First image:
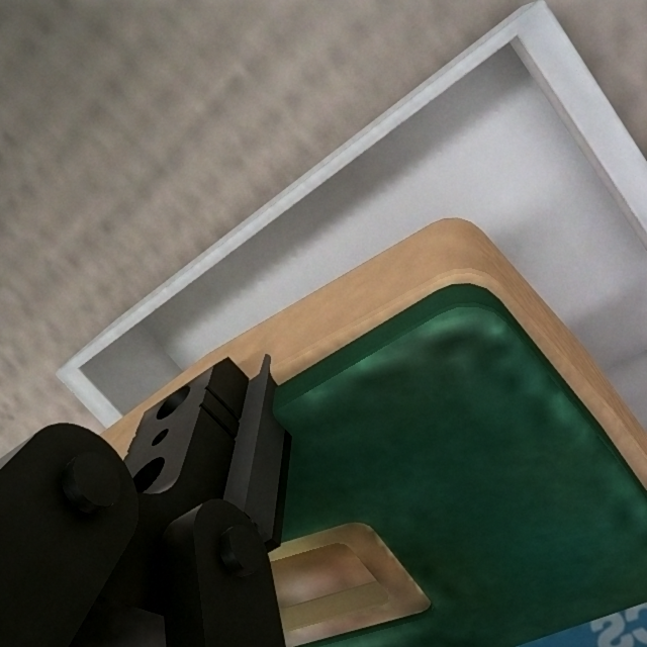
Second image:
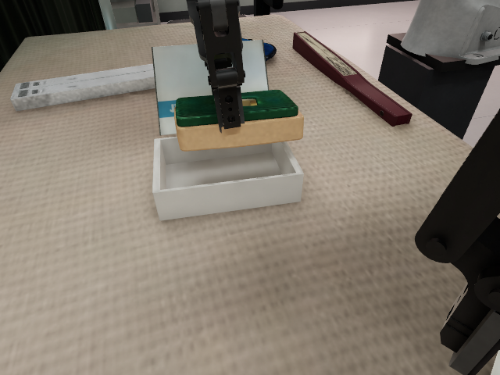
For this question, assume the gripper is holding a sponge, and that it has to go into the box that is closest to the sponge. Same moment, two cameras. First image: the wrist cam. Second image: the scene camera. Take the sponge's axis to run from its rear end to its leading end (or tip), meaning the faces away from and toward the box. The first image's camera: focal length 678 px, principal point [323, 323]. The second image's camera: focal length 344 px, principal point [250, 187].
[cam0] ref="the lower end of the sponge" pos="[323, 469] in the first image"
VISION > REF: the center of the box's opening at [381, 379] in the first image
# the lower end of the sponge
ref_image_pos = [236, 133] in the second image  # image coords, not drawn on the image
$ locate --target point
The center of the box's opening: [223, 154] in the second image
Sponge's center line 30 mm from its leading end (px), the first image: [309, 593]
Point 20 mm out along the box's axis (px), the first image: [372, 426]
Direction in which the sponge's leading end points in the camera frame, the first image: [0.08, -0.51, 0.86]
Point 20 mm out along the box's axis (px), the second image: [222, 136]
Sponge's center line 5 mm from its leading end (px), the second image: [236, 128]
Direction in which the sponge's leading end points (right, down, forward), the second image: [0.04, 0.86, 0.51]
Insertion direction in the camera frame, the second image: [0.01, 0.77, 0.64]
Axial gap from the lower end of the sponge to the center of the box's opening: 21.1 mm
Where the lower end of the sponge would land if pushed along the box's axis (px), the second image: [237, 151]
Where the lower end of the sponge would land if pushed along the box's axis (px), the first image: [338, 416]
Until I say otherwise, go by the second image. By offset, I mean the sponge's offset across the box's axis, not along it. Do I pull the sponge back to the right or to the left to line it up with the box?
left
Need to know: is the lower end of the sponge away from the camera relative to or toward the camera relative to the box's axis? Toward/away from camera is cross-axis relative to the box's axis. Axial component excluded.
Away
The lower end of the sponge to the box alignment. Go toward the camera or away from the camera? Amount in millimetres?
Toward, 4.0 mm
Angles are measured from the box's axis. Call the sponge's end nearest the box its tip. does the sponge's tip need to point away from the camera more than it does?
yes
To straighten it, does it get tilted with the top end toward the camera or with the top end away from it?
Top toward
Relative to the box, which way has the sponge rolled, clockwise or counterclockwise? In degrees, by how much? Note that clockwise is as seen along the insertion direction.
Clockwise, 1°
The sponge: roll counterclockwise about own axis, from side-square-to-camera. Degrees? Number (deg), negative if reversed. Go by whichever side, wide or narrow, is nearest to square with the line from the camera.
6
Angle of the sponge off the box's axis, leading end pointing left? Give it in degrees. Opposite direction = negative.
-1
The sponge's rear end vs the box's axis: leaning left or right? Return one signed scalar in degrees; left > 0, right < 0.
1
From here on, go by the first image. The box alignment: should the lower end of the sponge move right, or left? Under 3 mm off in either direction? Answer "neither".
Right
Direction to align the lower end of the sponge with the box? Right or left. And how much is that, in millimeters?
Right, 7.4 mm
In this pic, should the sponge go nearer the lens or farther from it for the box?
Nearer
